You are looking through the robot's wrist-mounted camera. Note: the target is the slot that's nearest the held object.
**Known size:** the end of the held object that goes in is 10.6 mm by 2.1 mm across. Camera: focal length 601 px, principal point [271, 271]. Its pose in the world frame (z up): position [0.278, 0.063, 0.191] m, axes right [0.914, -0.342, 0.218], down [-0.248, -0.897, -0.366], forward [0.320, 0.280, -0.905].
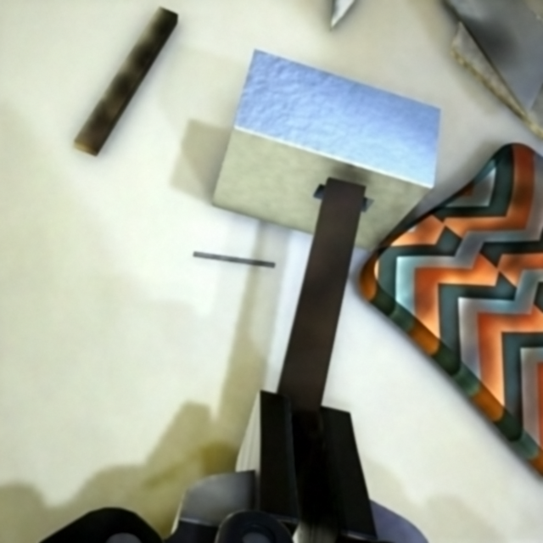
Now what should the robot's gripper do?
Swing the held object's rear end 2 degrees right and 6 degrees closer to the camera, pivoting on its leading end. Move the held object 10 mm farther from the camera. Then push it straight in.
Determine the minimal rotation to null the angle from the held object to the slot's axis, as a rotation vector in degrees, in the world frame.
[-6, 3, 1]
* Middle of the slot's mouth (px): [343, 198]
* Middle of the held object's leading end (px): [346, 182]
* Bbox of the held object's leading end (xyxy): [326, 174, 366, 189]
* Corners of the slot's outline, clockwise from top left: [319, 183], [375, 200], [365, 212], [311, 197]
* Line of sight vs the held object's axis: 63 degrees
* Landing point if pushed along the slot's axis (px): [347, 178]
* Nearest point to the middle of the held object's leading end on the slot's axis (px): [342, 201]
